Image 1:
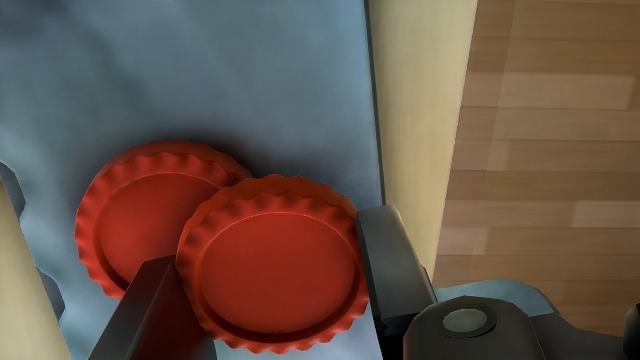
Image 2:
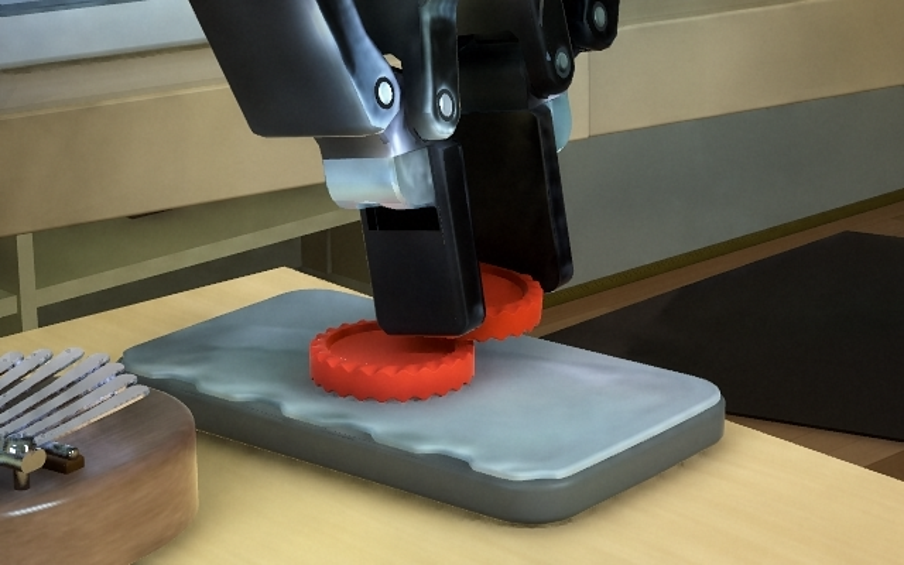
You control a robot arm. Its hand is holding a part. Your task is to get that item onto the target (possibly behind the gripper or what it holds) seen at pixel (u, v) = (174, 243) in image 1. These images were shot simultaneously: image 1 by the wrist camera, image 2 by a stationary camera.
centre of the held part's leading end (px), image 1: (276, 257)
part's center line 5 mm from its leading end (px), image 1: (277, 276)
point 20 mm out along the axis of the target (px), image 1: (153, 321)
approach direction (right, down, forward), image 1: [-0.07, -0.44, 0.90]
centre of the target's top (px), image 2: (392, 342)
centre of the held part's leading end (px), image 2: (460, 314)
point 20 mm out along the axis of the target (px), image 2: (390, 243)
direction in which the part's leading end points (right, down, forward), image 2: [-0.07, 0.94, 0.33]
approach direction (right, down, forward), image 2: [0.00, 0.95, 0.30]
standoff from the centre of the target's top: 2.3 mm
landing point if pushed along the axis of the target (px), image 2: (460, 324)
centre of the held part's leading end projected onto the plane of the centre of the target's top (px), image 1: (276, 249)
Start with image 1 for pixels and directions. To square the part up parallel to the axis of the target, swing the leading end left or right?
right
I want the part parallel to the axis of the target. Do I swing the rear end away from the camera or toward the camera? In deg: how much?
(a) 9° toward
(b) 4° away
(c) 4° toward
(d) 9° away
c
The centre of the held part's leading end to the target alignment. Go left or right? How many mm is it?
16.9 mm left
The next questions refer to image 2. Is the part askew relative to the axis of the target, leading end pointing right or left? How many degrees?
4° left
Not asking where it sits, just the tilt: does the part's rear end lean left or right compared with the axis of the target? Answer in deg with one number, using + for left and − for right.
-4
